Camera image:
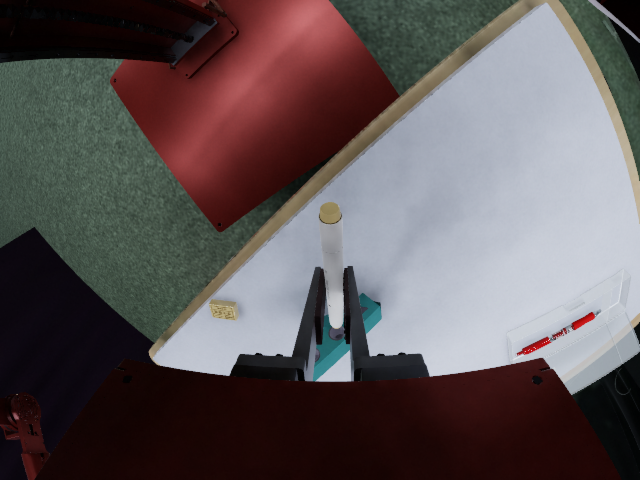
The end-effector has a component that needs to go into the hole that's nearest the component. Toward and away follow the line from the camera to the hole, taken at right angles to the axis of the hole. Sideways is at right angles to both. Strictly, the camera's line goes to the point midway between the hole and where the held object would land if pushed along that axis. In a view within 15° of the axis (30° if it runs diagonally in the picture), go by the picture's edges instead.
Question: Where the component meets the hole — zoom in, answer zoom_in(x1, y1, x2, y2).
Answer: zoom_in(270, 270, 370, 370)
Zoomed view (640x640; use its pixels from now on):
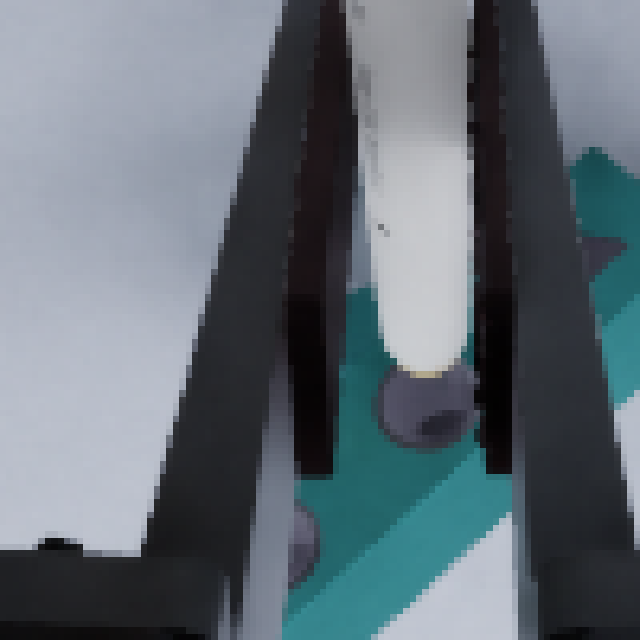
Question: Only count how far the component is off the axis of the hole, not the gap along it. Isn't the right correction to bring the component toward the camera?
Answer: Yes
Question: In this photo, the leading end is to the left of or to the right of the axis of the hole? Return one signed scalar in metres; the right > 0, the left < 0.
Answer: 0.0031
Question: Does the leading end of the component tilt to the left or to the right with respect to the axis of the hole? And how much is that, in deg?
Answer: Left, 7.7°
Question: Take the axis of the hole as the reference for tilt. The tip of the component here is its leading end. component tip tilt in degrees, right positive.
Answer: -7.7
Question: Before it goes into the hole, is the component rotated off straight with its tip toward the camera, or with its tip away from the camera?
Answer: It's rotated with its tip away from the camera.
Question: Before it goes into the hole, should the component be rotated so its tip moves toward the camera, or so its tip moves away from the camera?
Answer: It should be rotated so its tip moves toward the camera.
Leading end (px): (426, 346)
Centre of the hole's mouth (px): (427, 400)
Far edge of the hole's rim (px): (409, 362)
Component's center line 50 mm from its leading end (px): (417, 186)
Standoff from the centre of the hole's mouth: 0.0114 m
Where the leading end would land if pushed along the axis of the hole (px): (440, 377)
